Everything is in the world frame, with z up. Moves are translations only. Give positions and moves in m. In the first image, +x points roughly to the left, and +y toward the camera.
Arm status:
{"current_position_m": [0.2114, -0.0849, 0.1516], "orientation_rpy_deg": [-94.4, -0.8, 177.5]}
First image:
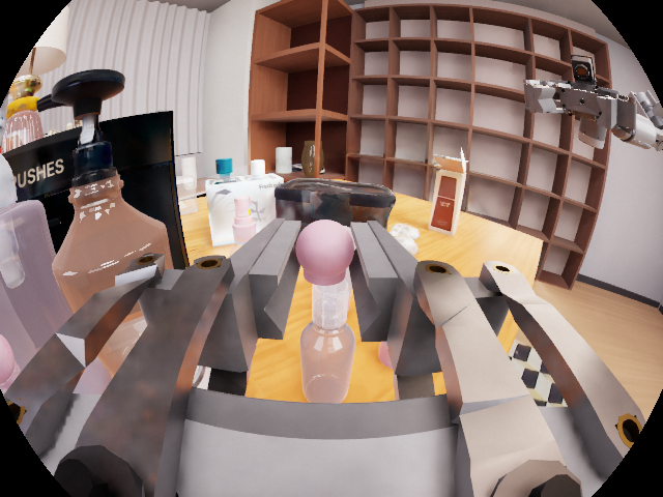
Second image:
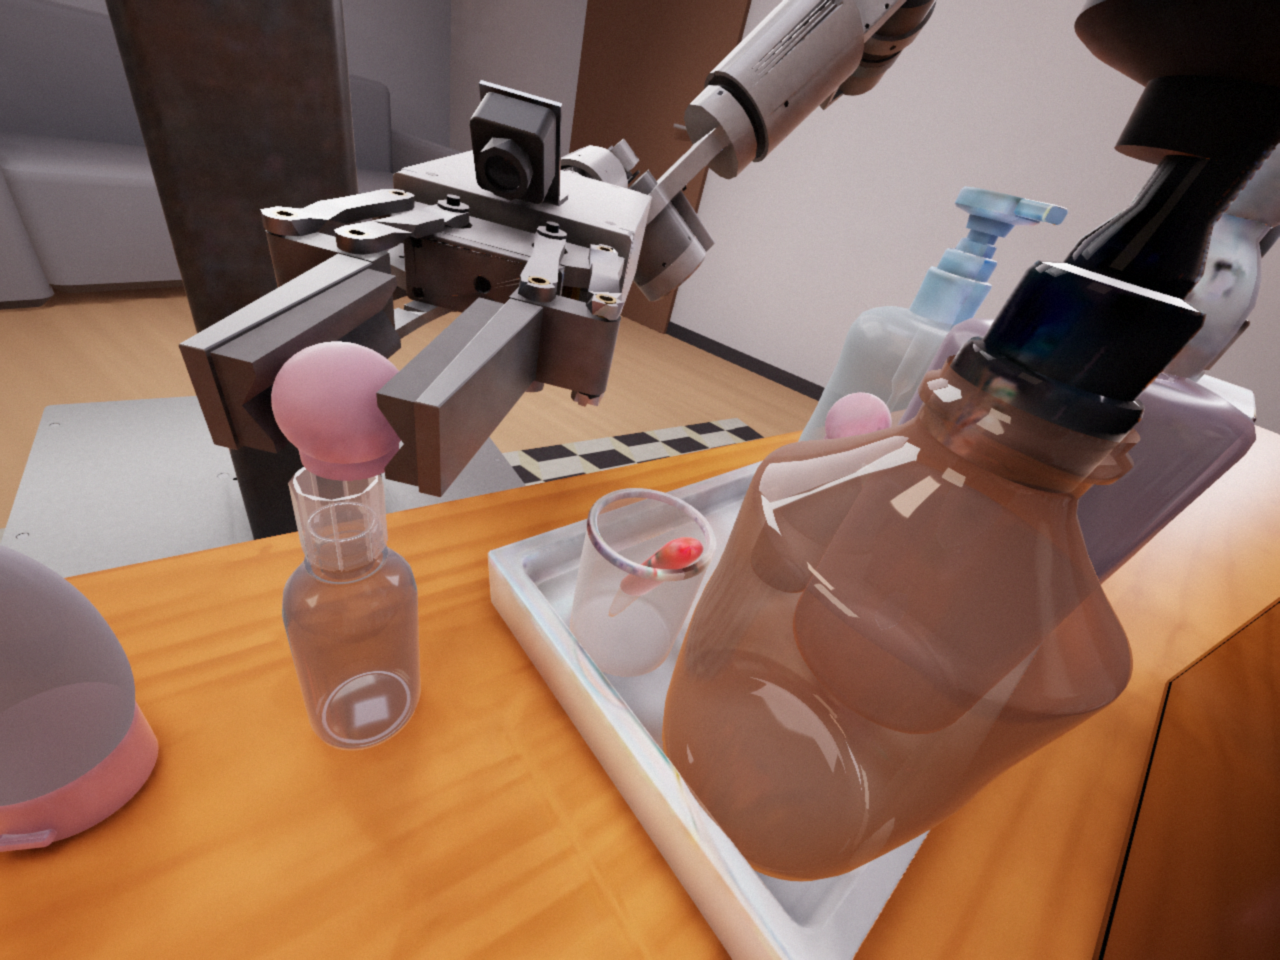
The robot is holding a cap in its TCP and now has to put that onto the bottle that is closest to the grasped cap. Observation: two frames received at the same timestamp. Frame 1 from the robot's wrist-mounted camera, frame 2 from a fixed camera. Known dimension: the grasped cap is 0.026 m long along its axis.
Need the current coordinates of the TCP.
[0.2114, -0.0849, 0.1516]

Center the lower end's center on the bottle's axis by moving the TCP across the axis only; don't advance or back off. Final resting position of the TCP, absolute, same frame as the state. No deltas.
[0.2082, -0.0864, 0.1516]
